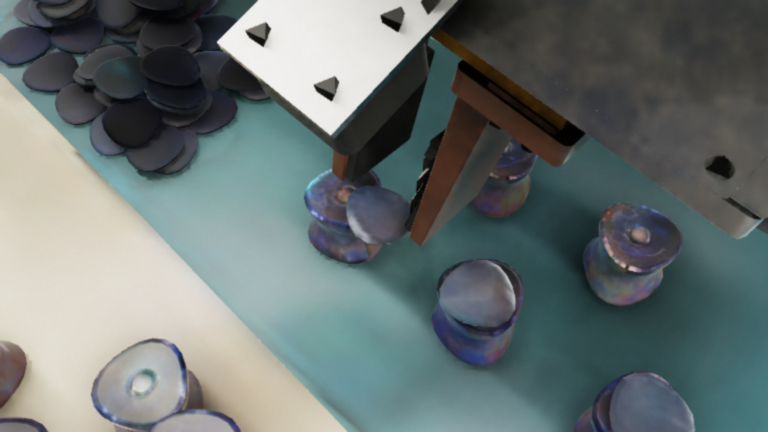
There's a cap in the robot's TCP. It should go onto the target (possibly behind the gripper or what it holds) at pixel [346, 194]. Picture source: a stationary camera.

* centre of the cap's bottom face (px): [379, 216]
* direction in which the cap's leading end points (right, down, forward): [-0.16, 0.58, 0.80]
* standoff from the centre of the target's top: 2.5 mm
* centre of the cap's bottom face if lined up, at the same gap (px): [345, 189]

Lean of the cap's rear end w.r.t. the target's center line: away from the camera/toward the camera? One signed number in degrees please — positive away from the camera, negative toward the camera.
2

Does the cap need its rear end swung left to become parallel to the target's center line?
yes

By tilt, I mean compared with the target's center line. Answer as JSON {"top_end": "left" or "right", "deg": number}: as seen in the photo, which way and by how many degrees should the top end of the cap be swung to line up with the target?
{"top_end": "left", "deg": 9}

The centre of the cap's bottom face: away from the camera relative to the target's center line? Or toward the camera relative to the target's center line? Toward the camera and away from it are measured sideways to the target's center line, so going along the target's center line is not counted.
toward

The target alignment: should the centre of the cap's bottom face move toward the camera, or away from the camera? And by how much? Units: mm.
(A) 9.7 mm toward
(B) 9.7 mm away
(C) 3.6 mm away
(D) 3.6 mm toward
B
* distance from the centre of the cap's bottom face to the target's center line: 13.4 mm
